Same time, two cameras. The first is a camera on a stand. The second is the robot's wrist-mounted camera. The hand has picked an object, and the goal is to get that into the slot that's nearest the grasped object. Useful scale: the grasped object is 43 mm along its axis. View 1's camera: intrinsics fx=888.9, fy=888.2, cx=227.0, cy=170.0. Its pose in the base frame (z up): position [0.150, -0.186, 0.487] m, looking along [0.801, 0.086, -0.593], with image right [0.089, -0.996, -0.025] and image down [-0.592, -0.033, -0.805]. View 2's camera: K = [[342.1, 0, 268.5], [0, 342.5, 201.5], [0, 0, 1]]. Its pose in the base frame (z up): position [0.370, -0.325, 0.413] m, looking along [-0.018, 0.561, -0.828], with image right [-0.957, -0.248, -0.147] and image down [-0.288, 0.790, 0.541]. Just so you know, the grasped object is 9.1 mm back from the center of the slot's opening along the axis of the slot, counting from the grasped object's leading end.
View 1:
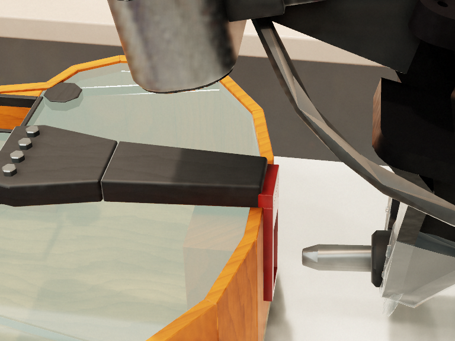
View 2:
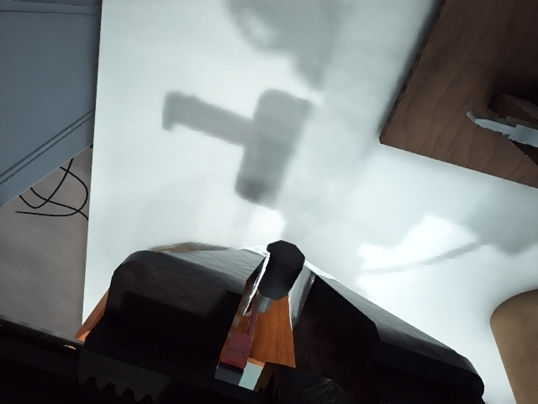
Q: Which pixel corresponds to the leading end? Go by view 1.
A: (302, 257)

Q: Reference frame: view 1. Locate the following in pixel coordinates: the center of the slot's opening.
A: (275, 249)

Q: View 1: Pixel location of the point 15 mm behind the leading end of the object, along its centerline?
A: (351, 258)

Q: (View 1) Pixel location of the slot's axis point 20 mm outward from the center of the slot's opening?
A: (338, 254)

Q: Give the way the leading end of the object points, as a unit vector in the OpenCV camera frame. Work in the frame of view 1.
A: [-0.99, -0.01, 0.17]

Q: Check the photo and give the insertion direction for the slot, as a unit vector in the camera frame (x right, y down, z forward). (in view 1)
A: [-0.99, -0.07, 0.13]

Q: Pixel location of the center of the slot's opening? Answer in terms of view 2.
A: (243, 310)

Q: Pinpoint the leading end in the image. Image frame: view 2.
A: (258, 309)

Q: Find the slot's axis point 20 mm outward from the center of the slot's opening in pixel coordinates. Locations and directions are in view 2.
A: (254, 285)

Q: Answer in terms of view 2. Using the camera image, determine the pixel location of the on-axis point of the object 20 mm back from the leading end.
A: (270, 286)

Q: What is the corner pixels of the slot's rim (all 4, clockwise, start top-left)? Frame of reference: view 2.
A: (238, 289), (256, 295), (247, 333), (227, 327)

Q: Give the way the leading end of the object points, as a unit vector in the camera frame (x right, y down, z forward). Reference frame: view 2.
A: [-0.29, 0.73, 0.62]

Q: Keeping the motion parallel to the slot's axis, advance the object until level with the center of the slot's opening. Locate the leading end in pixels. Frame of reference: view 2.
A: (253, 320)

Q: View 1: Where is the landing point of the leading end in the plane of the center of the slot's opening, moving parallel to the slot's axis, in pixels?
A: (273, 254)

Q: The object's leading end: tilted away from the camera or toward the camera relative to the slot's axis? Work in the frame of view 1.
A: Away

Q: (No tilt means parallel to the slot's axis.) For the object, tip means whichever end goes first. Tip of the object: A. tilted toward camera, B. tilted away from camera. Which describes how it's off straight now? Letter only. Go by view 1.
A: B

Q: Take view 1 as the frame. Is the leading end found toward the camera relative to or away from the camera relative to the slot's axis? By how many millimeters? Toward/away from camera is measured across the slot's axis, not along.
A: Toward, 7.3 mm

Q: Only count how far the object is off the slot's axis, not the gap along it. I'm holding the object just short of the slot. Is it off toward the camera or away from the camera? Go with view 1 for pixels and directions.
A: It's off toward the camera.

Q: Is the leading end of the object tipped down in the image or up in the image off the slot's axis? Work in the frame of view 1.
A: Down

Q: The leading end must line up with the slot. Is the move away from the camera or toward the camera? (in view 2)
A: Away

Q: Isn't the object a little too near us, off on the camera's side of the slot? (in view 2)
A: Yes
